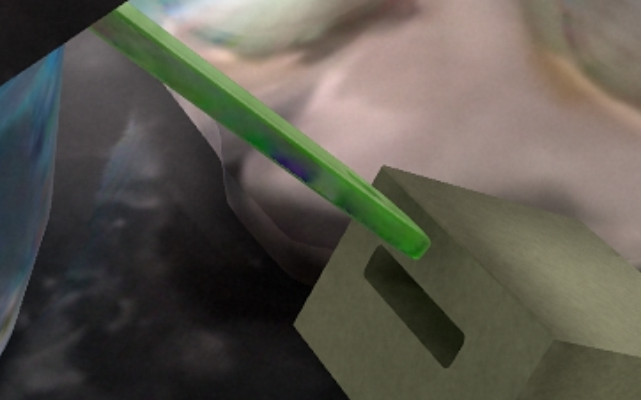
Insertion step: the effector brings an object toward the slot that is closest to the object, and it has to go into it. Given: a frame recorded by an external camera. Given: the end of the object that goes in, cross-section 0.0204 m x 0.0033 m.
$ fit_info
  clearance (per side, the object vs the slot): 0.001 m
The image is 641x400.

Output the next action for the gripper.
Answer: Tilt the object's tail end 17 degrees down in the image, pivoting on its leading end. Roll it 3 degrees clockwise, as seen from its tail end. Move the object 8.7 mm down in the image. Then slide it straight in.
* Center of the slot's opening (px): (411, 304)
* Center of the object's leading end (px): (410, 235)
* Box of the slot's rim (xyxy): [361, 241, 467, 371]
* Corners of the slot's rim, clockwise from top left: (379, 241), (467, 337), (446, 371), (361, 273)
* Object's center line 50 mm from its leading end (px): (125, 26)
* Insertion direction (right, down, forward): [0.80, 0.19, 0.57]
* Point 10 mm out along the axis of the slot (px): (354, 292)
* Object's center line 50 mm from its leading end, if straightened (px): (78, 152)
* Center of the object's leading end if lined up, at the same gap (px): (396, 300)
